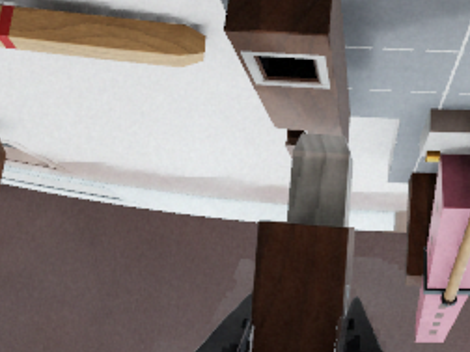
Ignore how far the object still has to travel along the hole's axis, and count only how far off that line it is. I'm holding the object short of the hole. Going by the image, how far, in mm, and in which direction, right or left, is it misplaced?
8 mm, right

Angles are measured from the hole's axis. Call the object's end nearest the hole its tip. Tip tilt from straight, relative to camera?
6° toward the camera.

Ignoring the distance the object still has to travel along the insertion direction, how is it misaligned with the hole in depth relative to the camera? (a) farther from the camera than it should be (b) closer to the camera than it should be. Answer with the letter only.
b

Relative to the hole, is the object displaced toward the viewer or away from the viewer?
Toward the viewer

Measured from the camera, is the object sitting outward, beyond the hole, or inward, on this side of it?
Inward
